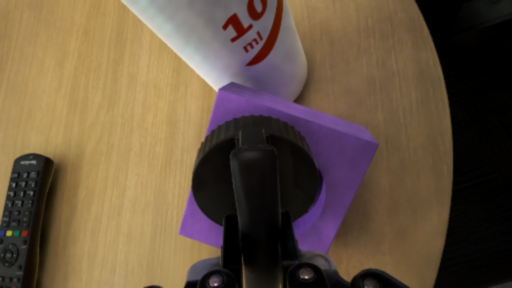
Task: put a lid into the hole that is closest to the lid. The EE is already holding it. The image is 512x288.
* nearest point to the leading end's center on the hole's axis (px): [268, 200]
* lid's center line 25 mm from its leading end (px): [256, 194]
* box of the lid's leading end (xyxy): [196, 114, 312, 209]
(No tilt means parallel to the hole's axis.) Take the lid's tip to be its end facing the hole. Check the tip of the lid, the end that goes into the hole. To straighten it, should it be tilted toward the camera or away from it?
Away from it
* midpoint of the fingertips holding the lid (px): [258, 229]
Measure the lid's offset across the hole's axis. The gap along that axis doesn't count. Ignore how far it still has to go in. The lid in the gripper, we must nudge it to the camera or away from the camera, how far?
Away from the camera, 19.6 mm.
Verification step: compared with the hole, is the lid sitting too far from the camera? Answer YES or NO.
NO
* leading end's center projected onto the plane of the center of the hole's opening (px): [256, 159]
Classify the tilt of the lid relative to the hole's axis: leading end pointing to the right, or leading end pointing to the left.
left
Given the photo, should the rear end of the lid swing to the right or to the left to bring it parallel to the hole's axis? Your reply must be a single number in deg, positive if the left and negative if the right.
12.2
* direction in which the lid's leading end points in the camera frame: [-0.04, -0.52, 0.85]
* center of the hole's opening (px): [269, 192]
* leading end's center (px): [254, 166]
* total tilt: 17.0°
